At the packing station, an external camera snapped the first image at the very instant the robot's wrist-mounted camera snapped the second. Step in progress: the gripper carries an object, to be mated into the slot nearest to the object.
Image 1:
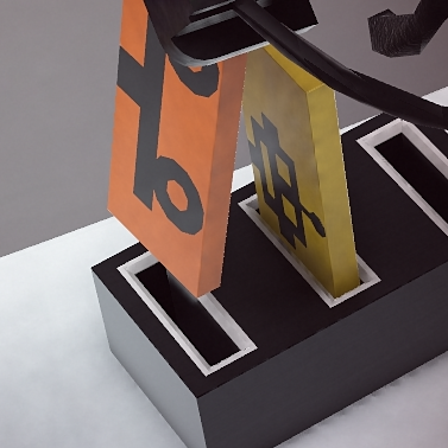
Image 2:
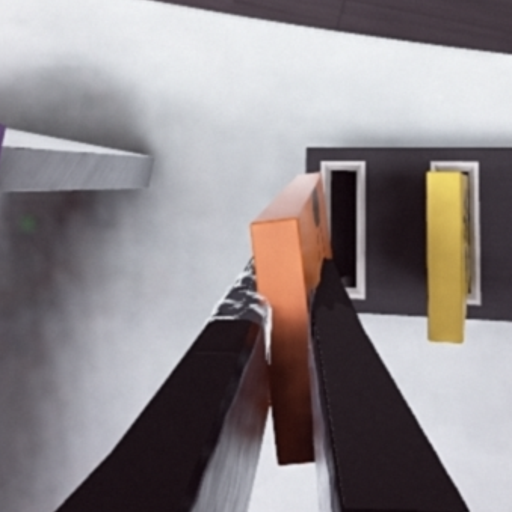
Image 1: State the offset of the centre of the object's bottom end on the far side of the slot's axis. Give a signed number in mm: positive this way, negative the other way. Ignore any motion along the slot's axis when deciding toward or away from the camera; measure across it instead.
-1.2
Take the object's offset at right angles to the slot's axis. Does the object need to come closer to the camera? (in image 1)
No.
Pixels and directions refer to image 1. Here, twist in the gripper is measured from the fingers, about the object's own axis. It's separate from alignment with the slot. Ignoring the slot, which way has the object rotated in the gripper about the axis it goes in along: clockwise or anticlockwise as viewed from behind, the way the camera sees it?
anticlockwise
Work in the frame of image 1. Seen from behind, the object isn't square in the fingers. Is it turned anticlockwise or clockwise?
anticlockwise
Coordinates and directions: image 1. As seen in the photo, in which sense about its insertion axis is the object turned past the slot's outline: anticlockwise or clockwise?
anticlockwise
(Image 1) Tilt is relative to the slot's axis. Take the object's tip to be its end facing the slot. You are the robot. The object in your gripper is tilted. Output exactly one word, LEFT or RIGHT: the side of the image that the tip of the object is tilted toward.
LEFT
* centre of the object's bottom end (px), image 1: (163, 247)
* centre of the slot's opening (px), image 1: (185, 307)
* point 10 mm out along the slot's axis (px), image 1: (180, 279)
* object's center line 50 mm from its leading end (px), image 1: (178, 88)
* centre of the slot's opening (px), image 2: (342, 228)
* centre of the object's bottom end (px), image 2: (316, 235)
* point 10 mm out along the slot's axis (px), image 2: (335, 230)
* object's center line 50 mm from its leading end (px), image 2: (305, 275)
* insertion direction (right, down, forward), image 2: [0.22, 0.12, 0.97]
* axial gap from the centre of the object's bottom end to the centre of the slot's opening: 23.1 mm
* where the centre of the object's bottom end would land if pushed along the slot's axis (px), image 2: (333, 229)
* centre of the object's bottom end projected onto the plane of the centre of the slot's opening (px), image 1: (176, 313)
